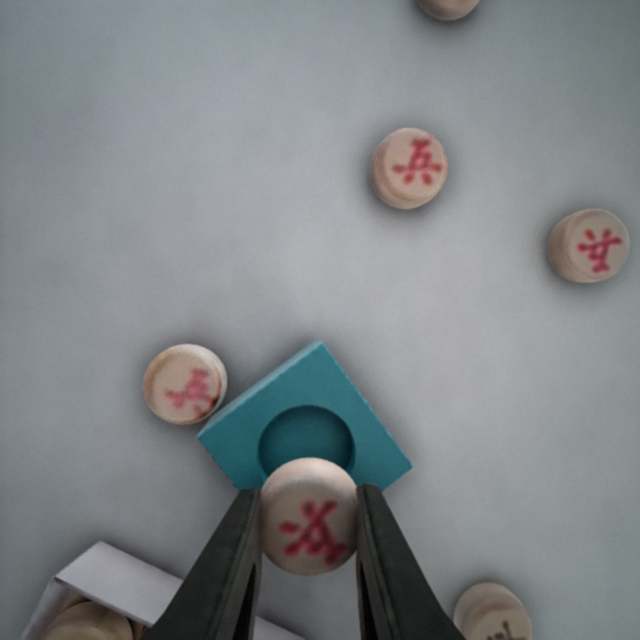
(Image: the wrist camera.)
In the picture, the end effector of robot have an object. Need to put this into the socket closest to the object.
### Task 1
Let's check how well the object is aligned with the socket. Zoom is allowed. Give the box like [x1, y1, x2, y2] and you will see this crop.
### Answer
[170, 340, 450, 620]
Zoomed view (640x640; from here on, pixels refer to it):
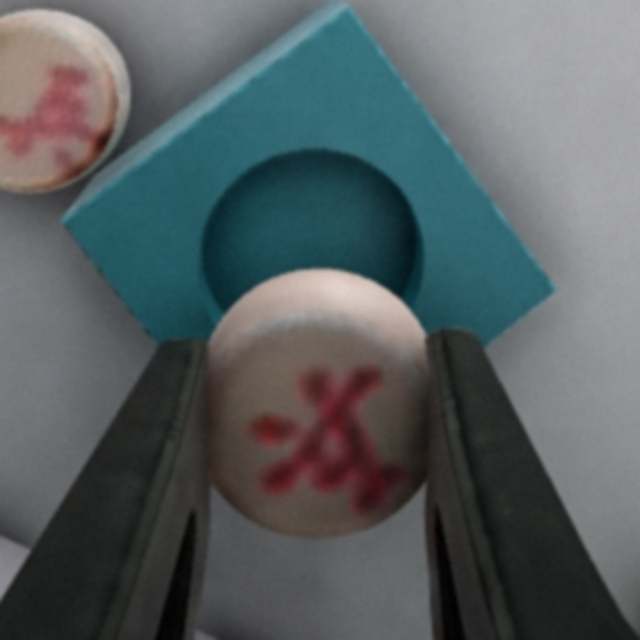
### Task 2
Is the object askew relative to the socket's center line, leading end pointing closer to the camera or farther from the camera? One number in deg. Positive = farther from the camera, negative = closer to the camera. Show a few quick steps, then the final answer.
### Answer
Leading end at (319, 373)
10 mm back along its center line: (317, 430)
If it were straight, that would be at (325, 421)
The difference has a component of 7.8 px farther from the camera
At about 9.69 px/mm, that's 7.8 / 9.69 = 0.8 mm
Its tail end leans asin(0.8 / 10) = 5° that way, so its leading end points closer to the camera
So: -5
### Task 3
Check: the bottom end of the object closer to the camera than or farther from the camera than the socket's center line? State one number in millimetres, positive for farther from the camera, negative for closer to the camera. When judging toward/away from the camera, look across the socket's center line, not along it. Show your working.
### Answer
Leading end at (319, 373), socket at (312, 261)
Gap along the axis ≈ 16.5 mm
Pushed straight in, it lands at (312, 311)
Its miss has a component of 49.2 px farther from the camera
Scale that way ≈ 7.47 px/mm
Offset = 49.2 / 7.47 = 6.6 mm
So: 6.6
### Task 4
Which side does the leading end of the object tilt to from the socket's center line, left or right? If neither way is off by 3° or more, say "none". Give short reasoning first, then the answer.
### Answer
Leading end at (319, 373)
10 mm back along its center line: (317, 430)
If it were straight, that would be at (325, 421)
The difference has a component of 8.7 px left
At about 9.85 px/mm, that's 8.7 / 9.85 = 0.9 mm
Its tail end leans asin(0.9 / 10) = 5° that way, so its leading end points right
So: Right
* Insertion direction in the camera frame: [-0.08, -0.01, 1.00]
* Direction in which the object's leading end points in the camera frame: [-0.01, -0.10, 0.99]
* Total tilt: 7°
